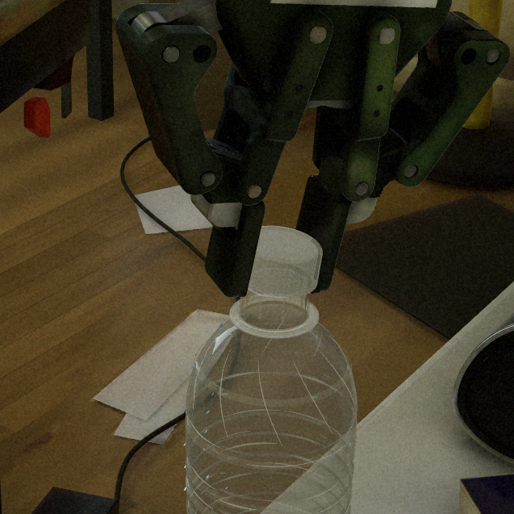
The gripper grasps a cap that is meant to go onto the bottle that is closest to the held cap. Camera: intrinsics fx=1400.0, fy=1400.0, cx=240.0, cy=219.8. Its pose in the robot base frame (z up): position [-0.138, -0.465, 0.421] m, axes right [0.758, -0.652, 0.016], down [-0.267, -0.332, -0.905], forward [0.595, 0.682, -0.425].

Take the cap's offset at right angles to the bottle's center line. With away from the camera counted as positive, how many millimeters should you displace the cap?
3 mm

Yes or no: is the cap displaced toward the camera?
Yes

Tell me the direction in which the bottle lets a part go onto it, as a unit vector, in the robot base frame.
[0.00, 0.00, -1.00]

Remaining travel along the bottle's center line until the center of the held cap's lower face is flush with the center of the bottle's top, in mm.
4 mm

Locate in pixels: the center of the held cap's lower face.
(276, 277)

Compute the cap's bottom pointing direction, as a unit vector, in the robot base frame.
[-0.10, 0.09, -0.99]

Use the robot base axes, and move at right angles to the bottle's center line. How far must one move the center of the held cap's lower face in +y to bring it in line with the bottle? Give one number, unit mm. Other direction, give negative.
2

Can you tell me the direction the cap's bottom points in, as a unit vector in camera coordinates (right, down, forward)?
[-0.15, 0.89, 0.42]

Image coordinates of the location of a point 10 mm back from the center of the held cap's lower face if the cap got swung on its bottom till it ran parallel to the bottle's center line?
(277, 251)

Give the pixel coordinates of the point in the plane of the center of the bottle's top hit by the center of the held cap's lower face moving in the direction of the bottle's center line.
(275, 286)

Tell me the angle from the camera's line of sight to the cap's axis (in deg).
63

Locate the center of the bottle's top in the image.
(275, 282)

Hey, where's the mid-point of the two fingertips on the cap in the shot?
(266, 282)

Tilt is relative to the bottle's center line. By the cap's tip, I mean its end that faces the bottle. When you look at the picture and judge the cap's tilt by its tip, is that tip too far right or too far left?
The tip is too far left.

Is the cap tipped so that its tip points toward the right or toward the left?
Its tip points toward the left.

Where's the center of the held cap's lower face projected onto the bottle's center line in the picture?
(275, 273)
